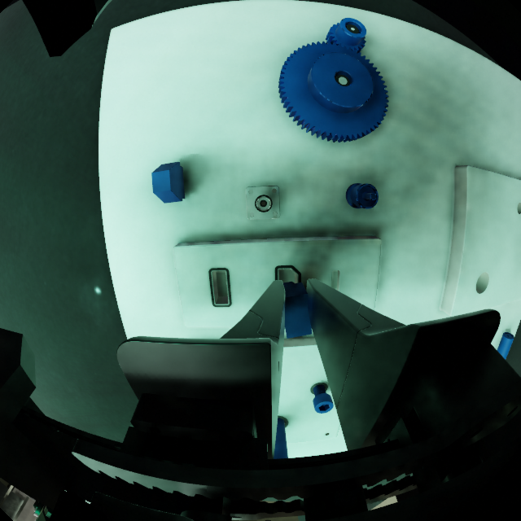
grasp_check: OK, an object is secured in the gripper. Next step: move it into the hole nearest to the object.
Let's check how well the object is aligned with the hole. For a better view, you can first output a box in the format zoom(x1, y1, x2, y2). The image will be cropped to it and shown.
zoom(230, 230, 330, 330)
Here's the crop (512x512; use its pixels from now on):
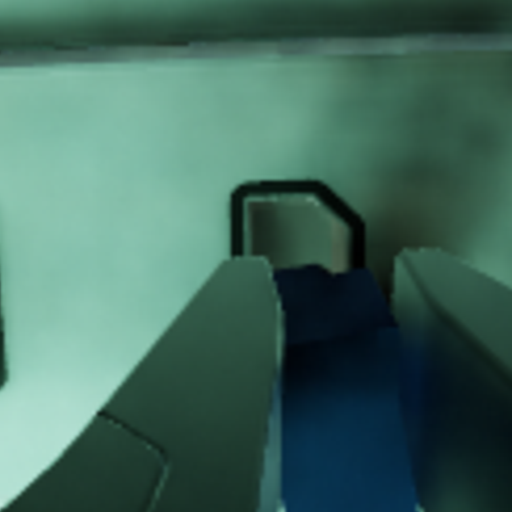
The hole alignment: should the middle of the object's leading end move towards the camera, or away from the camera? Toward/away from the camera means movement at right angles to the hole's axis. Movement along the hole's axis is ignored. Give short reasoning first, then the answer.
Leading end at (310, 338), hole at (298, 283)
Gap along the axis ≈ 0.8 mm
Pushed straight in, it lands at (309, 335)
Its miss has a component of 53.2 px away from the camera
Scale that way ≈ 8.6 px/mm
Offset = 53.2 / 8.6 = 6.2 mm
So: towards
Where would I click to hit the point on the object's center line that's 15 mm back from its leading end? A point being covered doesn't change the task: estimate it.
(328, 395)
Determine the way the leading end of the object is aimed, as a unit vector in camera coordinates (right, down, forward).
[0.00, -0.23, 0.97]
